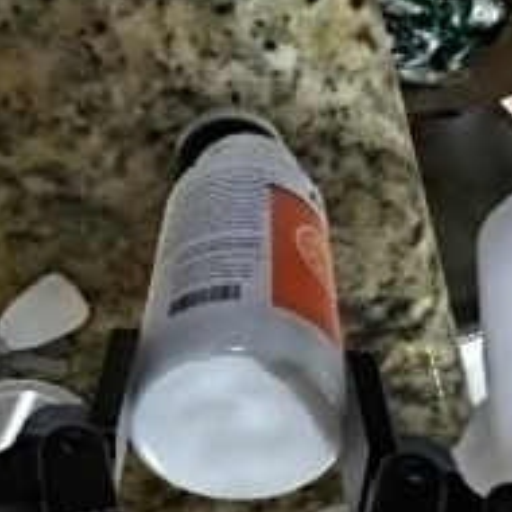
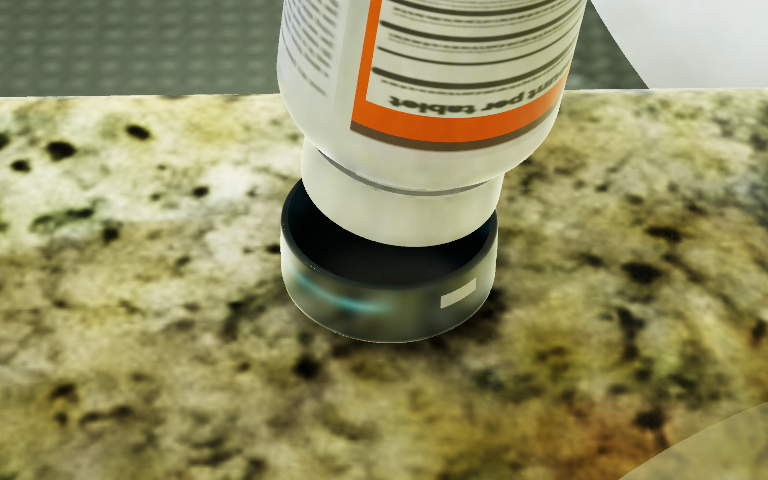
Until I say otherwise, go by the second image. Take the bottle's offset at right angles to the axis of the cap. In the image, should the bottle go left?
Yes
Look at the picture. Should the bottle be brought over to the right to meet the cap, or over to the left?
left
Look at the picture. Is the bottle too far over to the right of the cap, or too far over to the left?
right
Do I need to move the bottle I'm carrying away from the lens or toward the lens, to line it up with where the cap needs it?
I need to move it toward the lens.
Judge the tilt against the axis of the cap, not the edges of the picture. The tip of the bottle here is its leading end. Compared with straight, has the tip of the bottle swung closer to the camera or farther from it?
farther
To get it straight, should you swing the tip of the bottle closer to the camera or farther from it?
closer
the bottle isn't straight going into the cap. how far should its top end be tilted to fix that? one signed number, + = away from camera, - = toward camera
+3°
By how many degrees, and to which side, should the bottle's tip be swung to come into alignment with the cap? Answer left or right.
7 degrees, right
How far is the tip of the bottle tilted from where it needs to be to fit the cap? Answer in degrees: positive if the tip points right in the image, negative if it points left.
-7°
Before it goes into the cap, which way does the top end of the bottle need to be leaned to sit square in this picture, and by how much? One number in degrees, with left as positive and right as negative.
7°
